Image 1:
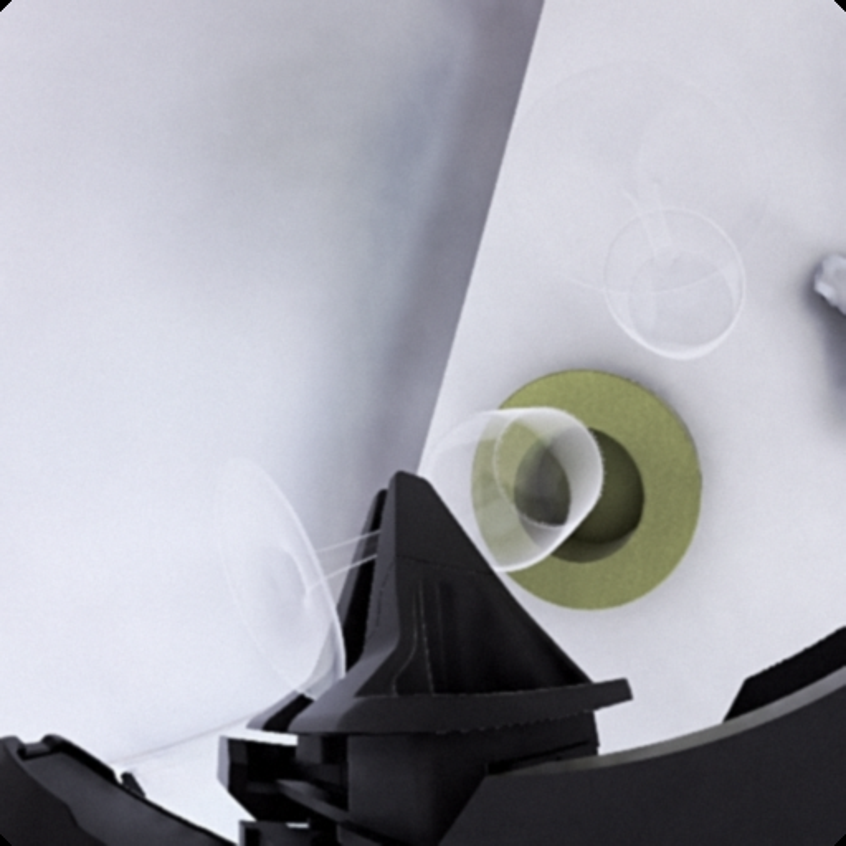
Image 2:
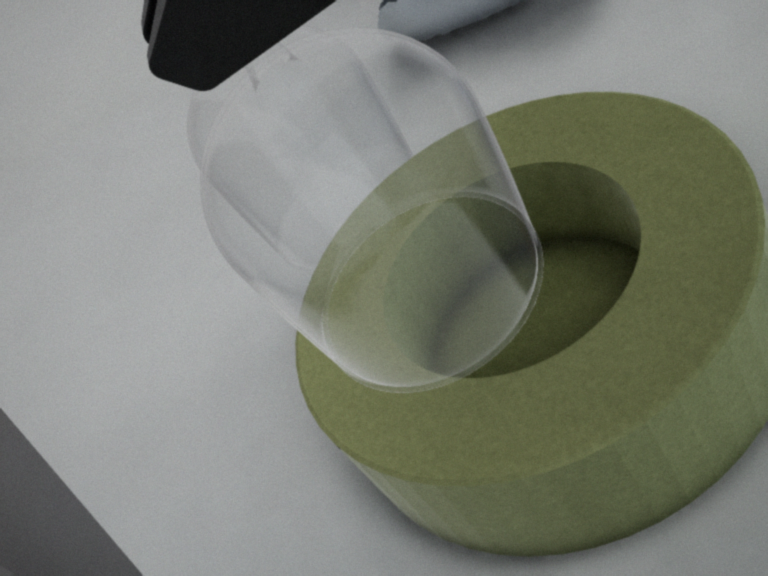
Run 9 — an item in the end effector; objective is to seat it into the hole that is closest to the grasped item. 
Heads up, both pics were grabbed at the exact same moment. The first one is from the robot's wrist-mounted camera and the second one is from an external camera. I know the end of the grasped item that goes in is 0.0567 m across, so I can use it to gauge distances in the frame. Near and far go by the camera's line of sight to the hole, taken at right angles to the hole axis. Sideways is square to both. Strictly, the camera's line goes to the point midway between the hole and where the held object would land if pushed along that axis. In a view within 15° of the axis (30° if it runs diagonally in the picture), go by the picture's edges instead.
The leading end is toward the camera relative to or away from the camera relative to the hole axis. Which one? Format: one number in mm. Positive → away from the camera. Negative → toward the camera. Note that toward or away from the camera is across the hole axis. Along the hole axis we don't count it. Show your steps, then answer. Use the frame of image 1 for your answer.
Image 1: leading end at [547, 468], hole at [575, 496]
Image 2: leading end at [429, 288], hole at [504, 262]
Let g be the gap along the axis, d the offset away from image 1's camera, and s the offset downward in image 1
s ≈ -17.0 mm
In image 1 it looks 3.5 mm out along the axis: 0.37 g + 0.92 d + 0.12 s = 3.5
In image 2 it looks 3.8 mm out along the axis: 0.73 g - 0.67 d - 0.14 s = 3.8
Solving: g = 5.5 mm, d = 3.8 mm
=> 3.8
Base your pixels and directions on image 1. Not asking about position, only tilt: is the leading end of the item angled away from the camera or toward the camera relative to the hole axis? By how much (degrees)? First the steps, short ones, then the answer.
Leading end at [547, 468]
50 mm back along its center line: [483, 498]
If it were straight, that would be at [491, 489]
The difference has a component of 11.9 px away from the camera
At about 2.51 px/mm, that's 11.9 / 2.51 = 4.7 mm
Its tail end leans asin(4.7 / 50) = 5° that way, so its leading end points toward the camera
=> toward, 5°
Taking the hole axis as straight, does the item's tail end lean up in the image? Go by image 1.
no
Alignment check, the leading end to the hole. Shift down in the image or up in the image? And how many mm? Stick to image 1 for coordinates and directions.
down, 17.0 mm
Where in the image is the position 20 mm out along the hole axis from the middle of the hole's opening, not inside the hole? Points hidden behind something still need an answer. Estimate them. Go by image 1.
[560, 507]
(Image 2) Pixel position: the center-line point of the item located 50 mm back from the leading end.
[324, 142]
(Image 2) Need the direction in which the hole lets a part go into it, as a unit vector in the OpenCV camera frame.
[0.46, 0.61, 0.65]
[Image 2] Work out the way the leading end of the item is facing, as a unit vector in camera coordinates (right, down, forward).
[0.43, 0.55, 0.72]
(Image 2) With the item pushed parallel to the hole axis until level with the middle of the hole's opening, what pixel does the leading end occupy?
[439, 302]
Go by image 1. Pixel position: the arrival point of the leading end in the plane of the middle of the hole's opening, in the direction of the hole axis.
[551, 466]
